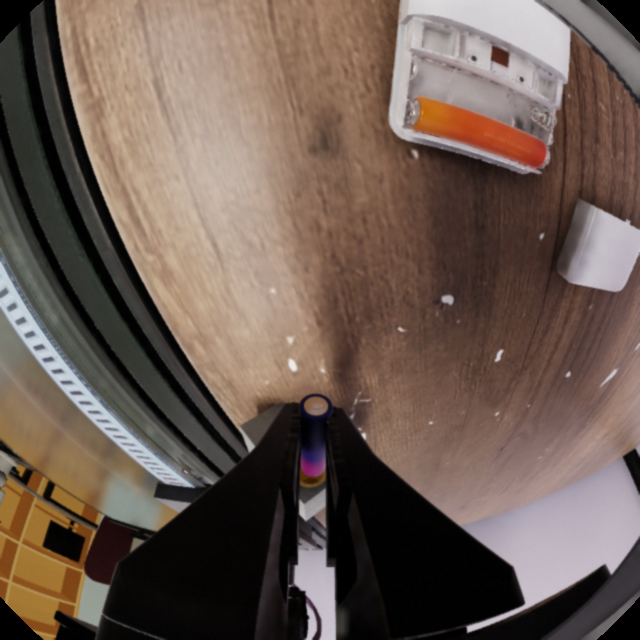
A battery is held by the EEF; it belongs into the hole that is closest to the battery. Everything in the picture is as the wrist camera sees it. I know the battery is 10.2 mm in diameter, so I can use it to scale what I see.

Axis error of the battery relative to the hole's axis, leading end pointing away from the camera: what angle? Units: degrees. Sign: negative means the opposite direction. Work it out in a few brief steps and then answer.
If it were straight, the battery would be seen about 24° from end-on
It's seen about 25° from end-on
Its back end leans 25 - 24 = 1° away from the camera, so its leading end points toward the camera
Final answer: -1

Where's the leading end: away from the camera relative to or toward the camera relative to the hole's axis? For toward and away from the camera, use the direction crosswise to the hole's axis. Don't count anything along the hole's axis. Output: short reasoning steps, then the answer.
Leading end at (313, 466), hole at (309, 470)
Gap along the axis ≈ 9.7 mm
Pushed straight in, it lands at (313, 474)
Its miss has a component of 4.5 px toward the camera
Scale that way ≈ 1.98 px/mm
Offset = 4.5 / 1.98 = 2.3 mm
Final answer: Toward

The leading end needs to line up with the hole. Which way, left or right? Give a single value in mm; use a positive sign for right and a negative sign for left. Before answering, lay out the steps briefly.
Leading end at (313, 466), hole at (309, 470)
Gap along the axis ≈ 9.7 mm
Pushed straight in, it lands at (313, 474)
Its miss has a component of 3.4 px right
Scale that way ≈ 2.25 px/mm
Offset = 3.4 / 2.25 = 1.5 mm
Final answer: -1.5

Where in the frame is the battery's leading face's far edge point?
(313, 455)

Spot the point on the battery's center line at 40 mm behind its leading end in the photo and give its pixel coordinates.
(315, 412)

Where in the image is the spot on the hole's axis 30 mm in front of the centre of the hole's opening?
(308, 438)

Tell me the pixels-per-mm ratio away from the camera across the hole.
2.0

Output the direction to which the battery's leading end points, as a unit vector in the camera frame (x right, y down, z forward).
[-0.04, 0.81, 0.59]

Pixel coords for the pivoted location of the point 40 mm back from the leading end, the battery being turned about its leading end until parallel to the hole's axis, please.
(313, 413)
